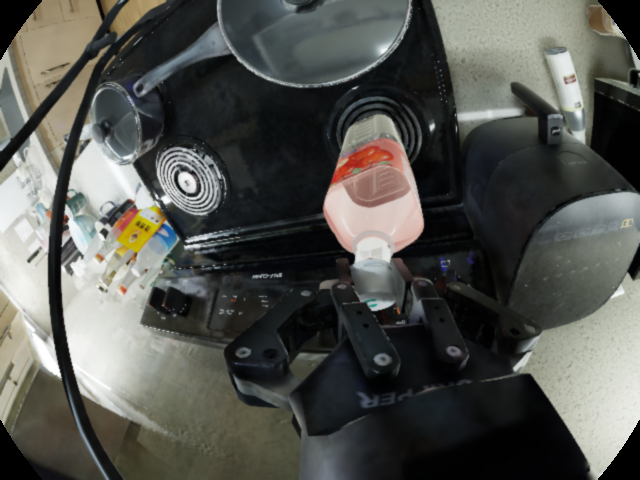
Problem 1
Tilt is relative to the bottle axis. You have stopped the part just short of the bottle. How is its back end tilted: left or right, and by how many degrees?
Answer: Right, 10°
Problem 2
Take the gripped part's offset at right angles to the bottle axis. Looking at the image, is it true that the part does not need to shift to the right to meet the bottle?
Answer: No
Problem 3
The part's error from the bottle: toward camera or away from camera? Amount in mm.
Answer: Toward camera, 5.4 mm.
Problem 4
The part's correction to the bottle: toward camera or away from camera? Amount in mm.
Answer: Away from camera, 5.4 mm.
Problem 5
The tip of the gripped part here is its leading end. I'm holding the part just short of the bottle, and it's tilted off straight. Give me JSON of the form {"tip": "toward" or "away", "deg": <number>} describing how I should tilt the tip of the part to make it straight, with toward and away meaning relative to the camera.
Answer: {"tip": "away", "deg": 11}
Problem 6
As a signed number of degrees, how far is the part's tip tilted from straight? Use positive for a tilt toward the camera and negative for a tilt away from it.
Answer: +11°
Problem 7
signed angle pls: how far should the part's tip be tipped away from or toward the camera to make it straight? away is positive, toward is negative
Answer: +11°
